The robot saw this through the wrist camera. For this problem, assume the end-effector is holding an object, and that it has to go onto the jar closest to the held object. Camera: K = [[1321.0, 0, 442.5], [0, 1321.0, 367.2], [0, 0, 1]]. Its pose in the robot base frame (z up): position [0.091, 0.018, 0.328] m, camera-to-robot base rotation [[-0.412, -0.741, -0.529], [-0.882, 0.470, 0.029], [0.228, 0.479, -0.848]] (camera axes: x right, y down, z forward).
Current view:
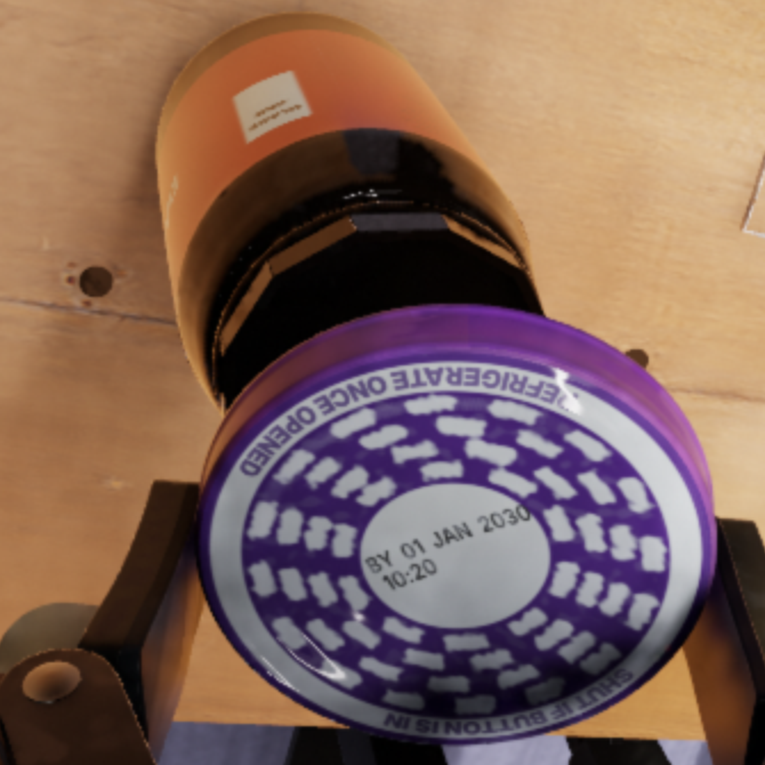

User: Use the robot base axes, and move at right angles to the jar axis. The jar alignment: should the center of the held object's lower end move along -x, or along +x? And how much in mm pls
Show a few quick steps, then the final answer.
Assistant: Move right ≈ -0.8 mm, along [-0.12, -0.99, 0.00]
Move farther from the camera ≈ 14.2 mm, along [-0.99, 0.12, 0.00]
x: -0.8 × -0.12 + 14.2 × -0.99 = -14.0 mm
Final answer: -x, 14.0 mm

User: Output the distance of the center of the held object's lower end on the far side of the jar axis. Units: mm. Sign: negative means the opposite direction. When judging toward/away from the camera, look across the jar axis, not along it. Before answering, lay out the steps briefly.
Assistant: Leading end at (455, 523), jar at (393, 385)
Gap along the axis ≈ 60.5 mm
Pushed straight on, it lands at (371, 317)
Its miss has a component of 70.9 px closer to the camera
Scale that way ≈ 4.99 px/mm
Offset = 70.9 / 4.99 = 14.2 mm
Final answer: -14.2

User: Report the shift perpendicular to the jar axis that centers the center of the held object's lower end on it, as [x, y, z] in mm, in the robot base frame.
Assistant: [-14.0, 2.6, 0.0]

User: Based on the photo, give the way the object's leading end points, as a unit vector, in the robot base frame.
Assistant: [-0.06, -0.24, -0.97]

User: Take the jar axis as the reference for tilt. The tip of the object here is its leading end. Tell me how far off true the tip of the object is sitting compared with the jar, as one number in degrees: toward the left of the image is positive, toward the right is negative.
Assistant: -14°

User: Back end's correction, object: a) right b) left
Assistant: a
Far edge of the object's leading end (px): (523, 697)
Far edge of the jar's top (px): (445, 512)
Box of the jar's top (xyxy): [223, 228, 554, 525]
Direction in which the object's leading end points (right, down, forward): [0.02, -0.54, 0.84]
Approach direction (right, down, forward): [-0.23, -0.48, 0.85]
